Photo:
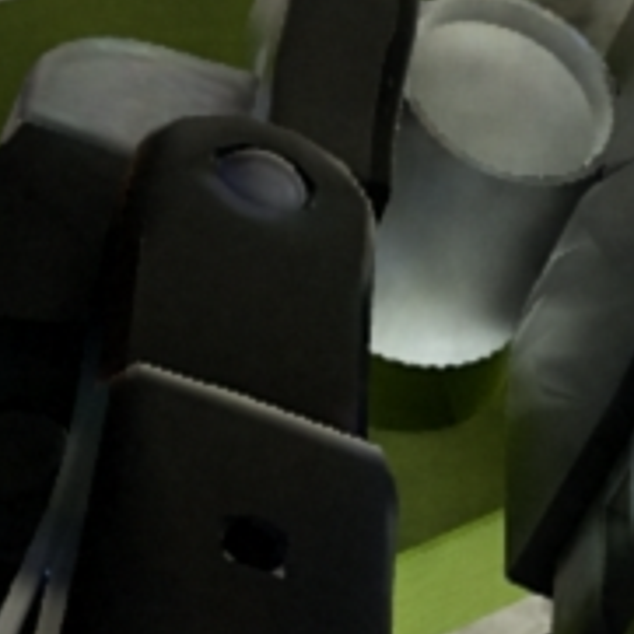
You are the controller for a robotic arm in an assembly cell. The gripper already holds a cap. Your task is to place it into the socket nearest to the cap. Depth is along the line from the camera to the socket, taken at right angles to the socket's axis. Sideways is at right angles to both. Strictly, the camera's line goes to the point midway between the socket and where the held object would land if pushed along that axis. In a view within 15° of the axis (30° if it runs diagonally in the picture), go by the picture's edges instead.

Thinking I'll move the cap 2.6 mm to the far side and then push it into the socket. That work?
No. Swing the cap's back end 4° to the far side, pivoting on its leading end. Then make that move, and guide it straight in.

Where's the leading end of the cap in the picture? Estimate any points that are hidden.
[402, 252]

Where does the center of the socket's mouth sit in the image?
[374, 310]

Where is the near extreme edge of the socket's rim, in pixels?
[317, 409]

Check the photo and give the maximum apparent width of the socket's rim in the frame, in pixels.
299 px

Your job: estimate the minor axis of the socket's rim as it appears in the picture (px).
215 px

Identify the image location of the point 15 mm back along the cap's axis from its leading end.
[488, 114]

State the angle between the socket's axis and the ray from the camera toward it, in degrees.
43°

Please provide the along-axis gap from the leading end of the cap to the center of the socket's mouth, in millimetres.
8.9 mm

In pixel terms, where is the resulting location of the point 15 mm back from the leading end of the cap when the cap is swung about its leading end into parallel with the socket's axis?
[488, 101]

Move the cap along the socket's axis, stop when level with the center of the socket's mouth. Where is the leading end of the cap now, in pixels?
[356, 333]
